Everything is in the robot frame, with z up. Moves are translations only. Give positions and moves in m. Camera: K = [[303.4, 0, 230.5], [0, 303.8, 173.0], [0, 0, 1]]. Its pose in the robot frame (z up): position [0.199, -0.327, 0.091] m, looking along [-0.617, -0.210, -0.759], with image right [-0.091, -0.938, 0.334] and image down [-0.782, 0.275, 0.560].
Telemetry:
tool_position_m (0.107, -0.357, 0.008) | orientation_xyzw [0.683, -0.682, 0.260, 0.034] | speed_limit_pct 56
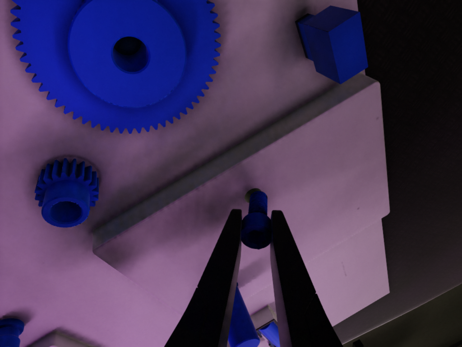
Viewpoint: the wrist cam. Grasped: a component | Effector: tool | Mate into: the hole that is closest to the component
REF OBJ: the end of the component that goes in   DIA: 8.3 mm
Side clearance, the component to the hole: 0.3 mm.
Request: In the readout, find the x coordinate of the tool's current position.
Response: 0.107 m
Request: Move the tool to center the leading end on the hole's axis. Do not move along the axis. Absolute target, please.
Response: (0.104, -0.357, 0.008)
